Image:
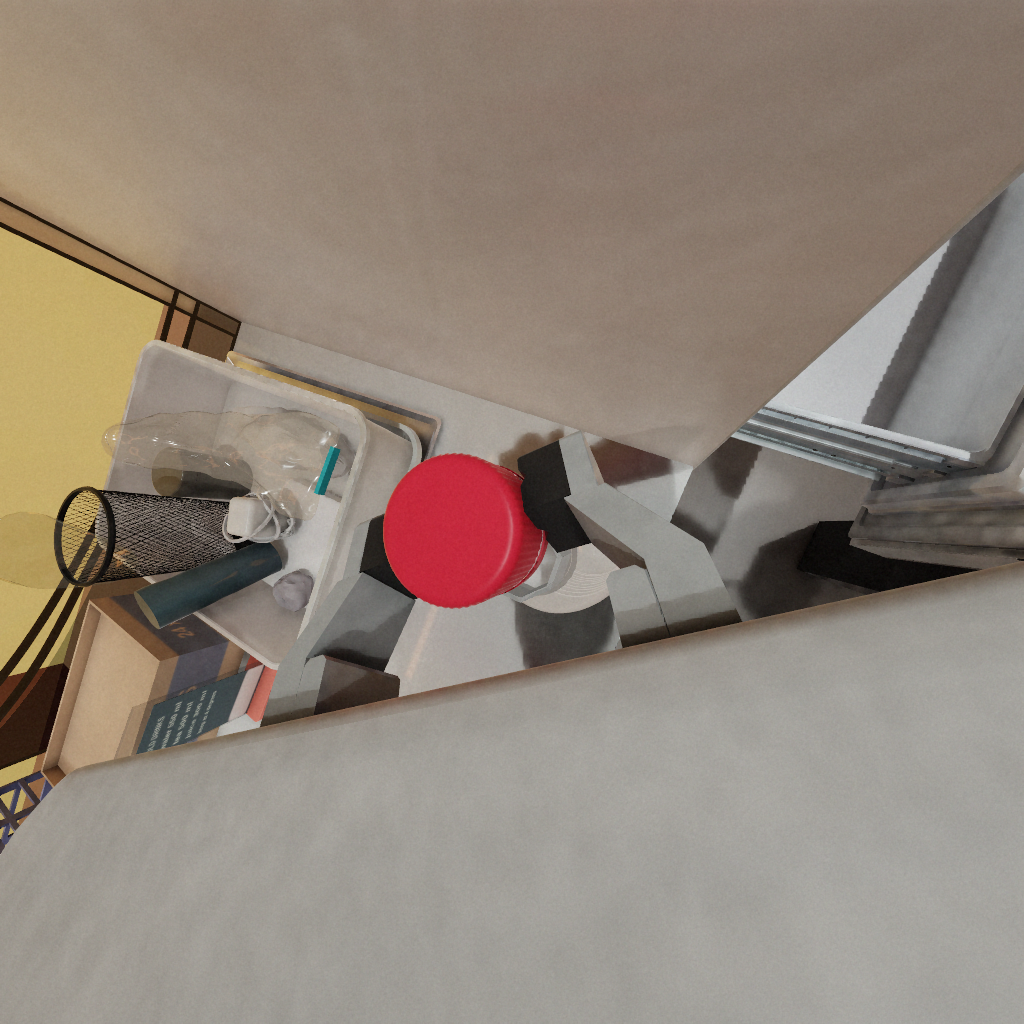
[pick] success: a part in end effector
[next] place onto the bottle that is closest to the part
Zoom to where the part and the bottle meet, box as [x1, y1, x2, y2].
[330, 420, 590, 680]
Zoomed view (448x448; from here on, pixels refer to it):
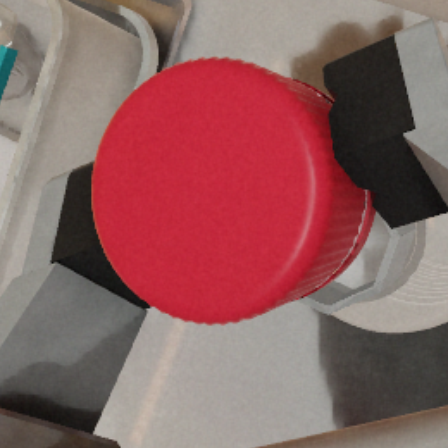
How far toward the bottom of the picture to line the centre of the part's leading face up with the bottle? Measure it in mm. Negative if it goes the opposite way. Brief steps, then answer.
Leading end at (270, 188), bottle at (324, 237)
Gap along the axis ≈ 20.0 mm
Pushed straight on, it lands at (314, 187)
Its miss has a component of 51.3 px toward the top of the picture
Scale that way ≈ 5.77 px/mm
Offset = 51.3 / 5.77 = 8.9 mm
Answer: +8.9
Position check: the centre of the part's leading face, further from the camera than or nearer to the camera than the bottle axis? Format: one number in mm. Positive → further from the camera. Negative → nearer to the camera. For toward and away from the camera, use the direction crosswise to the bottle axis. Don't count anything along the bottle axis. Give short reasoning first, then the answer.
Leading end at (270, 188), bottle at (324, 237)
Gap along the axis ≈ 20.0 mm
Pushed straight on, it lands at (314, 187)
Its miss has a component of 1.8 px further from the camera
Scale that way ≈ 5.46 px/mm
Offset = 1.8 / 5.46 = 0.3 mm
Answer: +0.3
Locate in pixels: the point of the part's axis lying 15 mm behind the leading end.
(223, 189)
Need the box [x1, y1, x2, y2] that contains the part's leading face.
[174, 80, 378, 299]
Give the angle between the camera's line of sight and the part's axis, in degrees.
22
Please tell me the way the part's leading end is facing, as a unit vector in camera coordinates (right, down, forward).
[0.31, 0.04, 0.95]
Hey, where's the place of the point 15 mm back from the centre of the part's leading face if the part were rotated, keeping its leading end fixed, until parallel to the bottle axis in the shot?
(222, 190)
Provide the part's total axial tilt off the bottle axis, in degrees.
1
